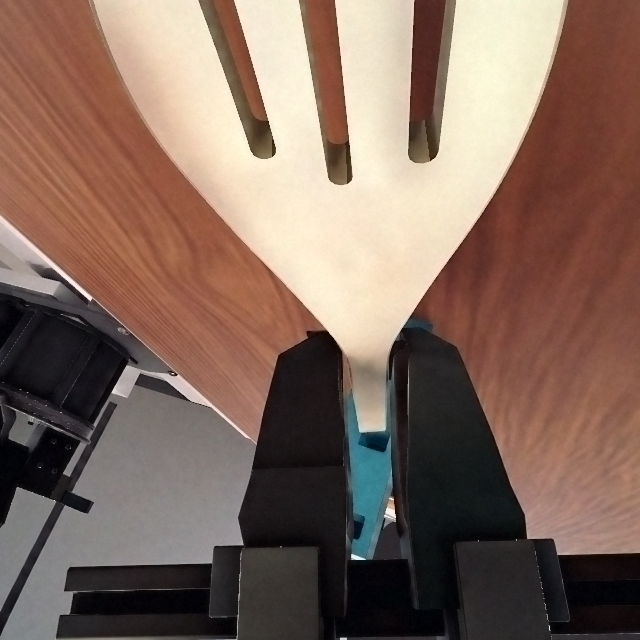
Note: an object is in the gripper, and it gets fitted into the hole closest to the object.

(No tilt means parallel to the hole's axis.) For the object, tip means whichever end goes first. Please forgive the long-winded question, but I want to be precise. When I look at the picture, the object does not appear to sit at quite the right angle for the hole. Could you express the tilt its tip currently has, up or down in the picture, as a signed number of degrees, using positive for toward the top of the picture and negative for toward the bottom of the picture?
+3.9°

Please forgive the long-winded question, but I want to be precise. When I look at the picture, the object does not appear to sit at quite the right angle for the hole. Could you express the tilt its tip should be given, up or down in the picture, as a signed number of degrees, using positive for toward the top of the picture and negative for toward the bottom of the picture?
-3.9°

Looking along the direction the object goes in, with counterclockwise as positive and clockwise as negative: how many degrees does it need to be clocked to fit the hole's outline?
-20.4°

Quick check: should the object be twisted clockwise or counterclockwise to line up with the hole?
clockwise

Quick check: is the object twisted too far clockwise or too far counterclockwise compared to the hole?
counterclockwise
